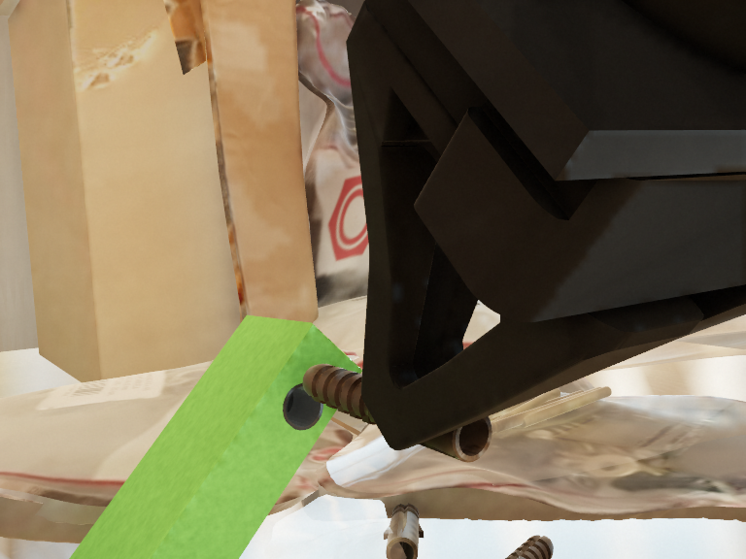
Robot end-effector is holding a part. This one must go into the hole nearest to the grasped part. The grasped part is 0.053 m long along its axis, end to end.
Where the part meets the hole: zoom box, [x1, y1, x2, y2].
[250, 290, 440, 480]
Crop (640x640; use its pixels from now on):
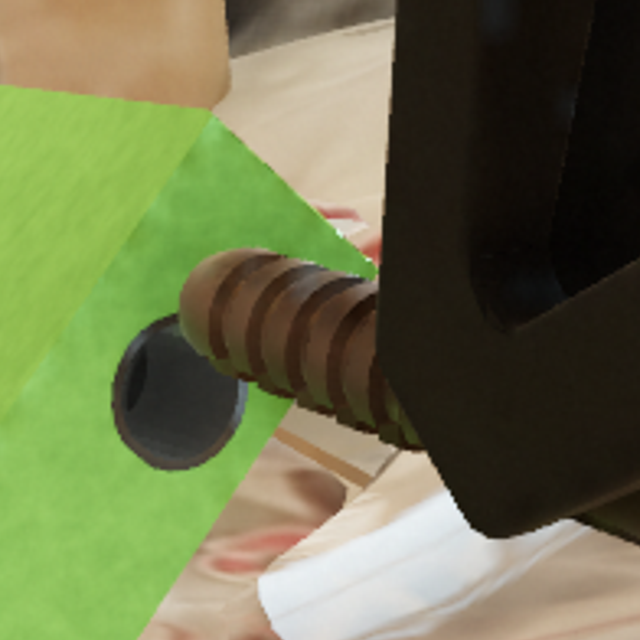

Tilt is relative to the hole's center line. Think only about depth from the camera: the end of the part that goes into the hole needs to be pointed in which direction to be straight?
Away from the camera

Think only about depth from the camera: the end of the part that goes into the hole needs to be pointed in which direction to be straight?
Away from the camera

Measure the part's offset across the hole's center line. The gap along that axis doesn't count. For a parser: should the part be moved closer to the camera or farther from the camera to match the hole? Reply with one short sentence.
It should be moved farther from the camera.

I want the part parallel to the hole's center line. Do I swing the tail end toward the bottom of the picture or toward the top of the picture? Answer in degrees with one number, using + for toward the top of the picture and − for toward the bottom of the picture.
4

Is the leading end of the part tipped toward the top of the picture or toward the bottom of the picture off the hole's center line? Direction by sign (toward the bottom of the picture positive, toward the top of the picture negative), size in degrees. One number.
-4
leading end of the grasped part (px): (220, 302)
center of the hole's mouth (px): (180, 392)
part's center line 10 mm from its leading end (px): (304, 332)
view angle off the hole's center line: 32°
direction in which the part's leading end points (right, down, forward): [-0.60, -0.11, 0.79]
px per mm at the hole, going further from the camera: 11.7
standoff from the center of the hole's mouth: 13.6 mm
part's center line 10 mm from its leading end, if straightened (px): (300, 319)
